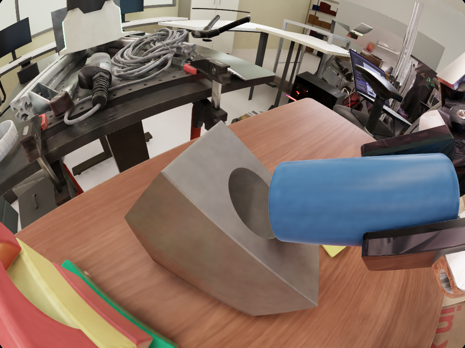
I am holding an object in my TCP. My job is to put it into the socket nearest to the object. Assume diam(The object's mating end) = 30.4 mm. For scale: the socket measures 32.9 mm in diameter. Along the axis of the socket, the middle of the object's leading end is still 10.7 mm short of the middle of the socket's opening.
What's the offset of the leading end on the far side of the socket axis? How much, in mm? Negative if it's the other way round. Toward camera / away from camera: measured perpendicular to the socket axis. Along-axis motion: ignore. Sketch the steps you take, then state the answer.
Leading end at (283, 201), socket at (258, 201)
Gap along the axis ≈ 10.7 mm
Pushed straight in, it lands at (262, 212)
Its miss has a component of 1.5 px toward the camera
Scale that way ≈ 1.27 px/mm
Offset = 1.5 / 1.27 = 1.2 mm
Answer: -1.2
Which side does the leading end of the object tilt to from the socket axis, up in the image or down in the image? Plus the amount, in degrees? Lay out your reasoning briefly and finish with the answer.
Leading end at (283, 201)
50 mm back along its center line: (418, 199)
If it were straight, that would be at (400, 127)
The difference has a component of 70.1 px down in the image
At about 3.02 px/mm, that's 70.1 / 3.02 = 23.2 mm
Its rear end leans asin(23.2 / 50) = 28° that way, so its leading end points up in the image
Answer: 28° up
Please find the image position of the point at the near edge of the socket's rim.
(235, 212)
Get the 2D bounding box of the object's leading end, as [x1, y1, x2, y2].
[267, 161, 295, 240]
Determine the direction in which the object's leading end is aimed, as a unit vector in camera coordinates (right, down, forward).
[-0.81, 0.04, 0.58]
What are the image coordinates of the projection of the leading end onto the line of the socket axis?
(278, 189)
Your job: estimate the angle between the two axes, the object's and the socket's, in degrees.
28
